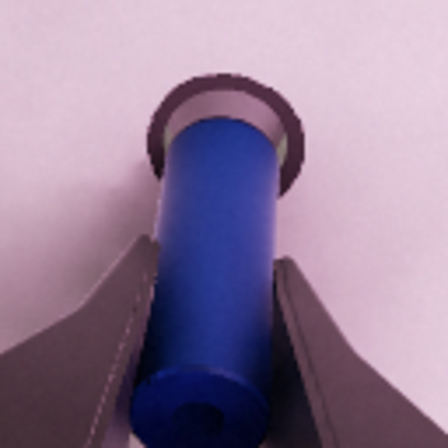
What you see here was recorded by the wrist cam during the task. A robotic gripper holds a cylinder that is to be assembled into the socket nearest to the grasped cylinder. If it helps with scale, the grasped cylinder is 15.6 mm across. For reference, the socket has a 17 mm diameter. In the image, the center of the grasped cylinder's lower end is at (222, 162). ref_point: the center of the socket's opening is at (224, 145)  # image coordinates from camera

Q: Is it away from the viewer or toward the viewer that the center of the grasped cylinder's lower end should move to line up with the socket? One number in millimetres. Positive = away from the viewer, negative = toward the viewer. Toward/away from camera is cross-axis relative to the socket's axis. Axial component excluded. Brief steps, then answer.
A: Leading end at (222, 162), socket at (224, 145)
Gap along the axis ≈ 1.7 mm
Pushed straight in, it lands at (223, 156)
Its miss has a component of 11.1 px away from the viewer
Scale that way ≈ 6.31 px/mm
Offset = 11.1 / 6.31 = 1.8 mm
Final answer: -1.8
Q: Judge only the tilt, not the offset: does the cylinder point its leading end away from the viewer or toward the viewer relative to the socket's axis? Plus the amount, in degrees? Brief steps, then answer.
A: If it were straight, the cylinder would be seen about 30° from end-on
It's seen about 34° from end-on
Its tail end leans 34 - 30 = 4° away from the viewer, so its leading end points toward the viewer
Final answer: 4° toward
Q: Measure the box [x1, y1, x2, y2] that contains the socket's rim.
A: [162, 89, 287, 198]
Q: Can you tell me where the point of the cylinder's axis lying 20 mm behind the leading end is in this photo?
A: (214, 252)
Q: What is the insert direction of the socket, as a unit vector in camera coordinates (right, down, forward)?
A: [0.06, -0.56, 0.82]
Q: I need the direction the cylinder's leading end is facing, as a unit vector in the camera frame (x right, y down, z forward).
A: [0.06, -0.62, 0.78]
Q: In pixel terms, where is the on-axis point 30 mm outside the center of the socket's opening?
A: (212, 269)
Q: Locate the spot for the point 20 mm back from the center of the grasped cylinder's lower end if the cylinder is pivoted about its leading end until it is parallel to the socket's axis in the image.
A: (214, 243)
